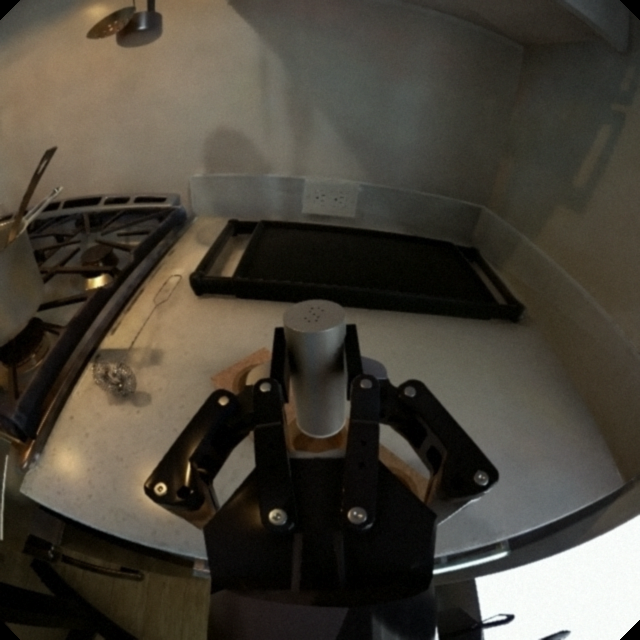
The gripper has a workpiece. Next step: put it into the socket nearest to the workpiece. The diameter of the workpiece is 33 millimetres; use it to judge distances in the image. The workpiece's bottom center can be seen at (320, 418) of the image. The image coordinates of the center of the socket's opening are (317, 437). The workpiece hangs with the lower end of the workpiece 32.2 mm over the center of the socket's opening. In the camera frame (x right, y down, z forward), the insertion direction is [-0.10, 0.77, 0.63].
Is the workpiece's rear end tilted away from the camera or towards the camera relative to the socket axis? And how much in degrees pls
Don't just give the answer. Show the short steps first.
Bottom at (320, 418)
50 mm back along its center line: (317, 360)
If it were straight, that would be at (330, 369)
The difference has a component of 7.6 px away from the camera
At about 1.35 px/mm, that's 7.6 / 1.35 = 5.6 mm
Its rear end leans asin(5.6 / 50) = 6° that way, so its bottom points towards the camera
=> 6° away
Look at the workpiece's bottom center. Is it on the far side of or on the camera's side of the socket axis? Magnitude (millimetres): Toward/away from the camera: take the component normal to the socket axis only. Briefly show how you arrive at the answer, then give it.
Bottom at (320, 418), socket at (317, 437)
Gap along the axis ≈ 32.2 mm
Pushed straight in, it lands at (316, 440)
Its miss has a component of 2.7 px towards the camera
Scale that way ≈ 1.15 px/mm
Offset = 2.7 / 1.15 = 2.3 mm
=> 2.3 mm to the camera's side
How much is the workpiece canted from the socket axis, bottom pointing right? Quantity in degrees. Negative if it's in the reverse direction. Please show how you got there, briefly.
Bottom at (320, 418)
50 mm back along its center line: (317, 360)
If it were straight, that would be at (330, 369)
The difference has a component of 14.7 px left
At about 1.83 px/mm, that's 14.7 / 1.83 = 8.0 mm
Its rear end leans asin(8.0 / 50) = 9° that way, so its bottom points right
=> 9
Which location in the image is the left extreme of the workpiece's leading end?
(296, 416)
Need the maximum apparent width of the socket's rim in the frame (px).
51
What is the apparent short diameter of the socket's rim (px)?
44
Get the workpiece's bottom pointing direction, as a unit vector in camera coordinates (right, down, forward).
[0.05, 0.85, 0.52]
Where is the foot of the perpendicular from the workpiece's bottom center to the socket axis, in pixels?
(321, 415)
